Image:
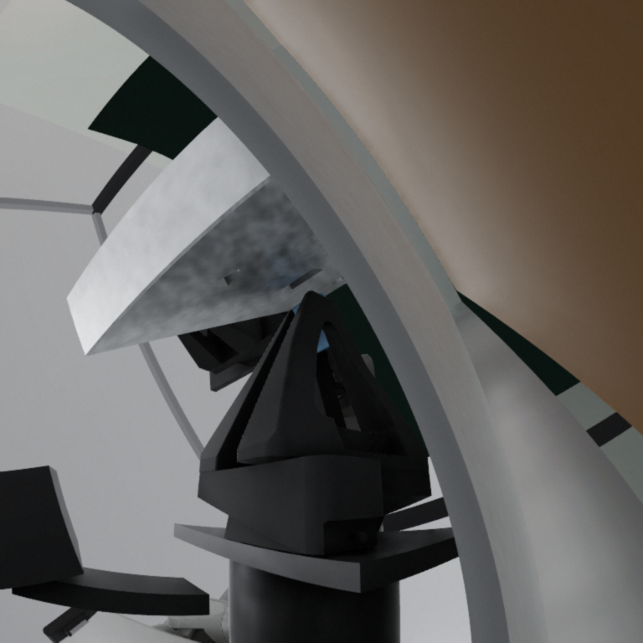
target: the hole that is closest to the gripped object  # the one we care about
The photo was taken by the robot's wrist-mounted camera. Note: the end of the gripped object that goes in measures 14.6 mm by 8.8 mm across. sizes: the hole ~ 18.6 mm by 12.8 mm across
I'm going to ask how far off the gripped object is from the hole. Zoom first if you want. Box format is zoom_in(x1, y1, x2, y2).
zoom_in(250, 230, 350, 330)
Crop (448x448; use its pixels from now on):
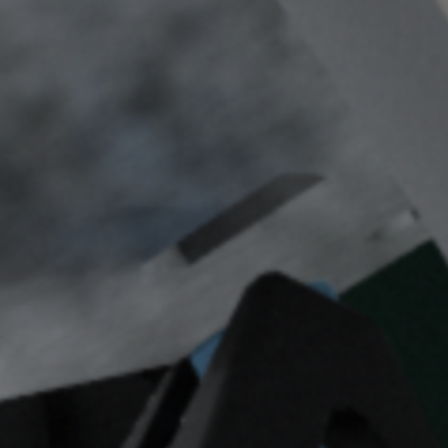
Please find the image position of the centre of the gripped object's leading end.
[252, 312]
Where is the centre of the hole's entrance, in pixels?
[233, 222]
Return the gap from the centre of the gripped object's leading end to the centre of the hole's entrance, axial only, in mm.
9.0 mm
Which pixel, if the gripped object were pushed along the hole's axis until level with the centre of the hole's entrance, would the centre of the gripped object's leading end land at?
[210, 235]
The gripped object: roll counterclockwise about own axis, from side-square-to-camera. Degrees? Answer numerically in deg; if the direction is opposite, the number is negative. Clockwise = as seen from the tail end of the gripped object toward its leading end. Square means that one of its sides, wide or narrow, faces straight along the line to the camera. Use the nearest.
30
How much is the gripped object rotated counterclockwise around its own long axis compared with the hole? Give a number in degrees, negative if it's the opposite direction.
8
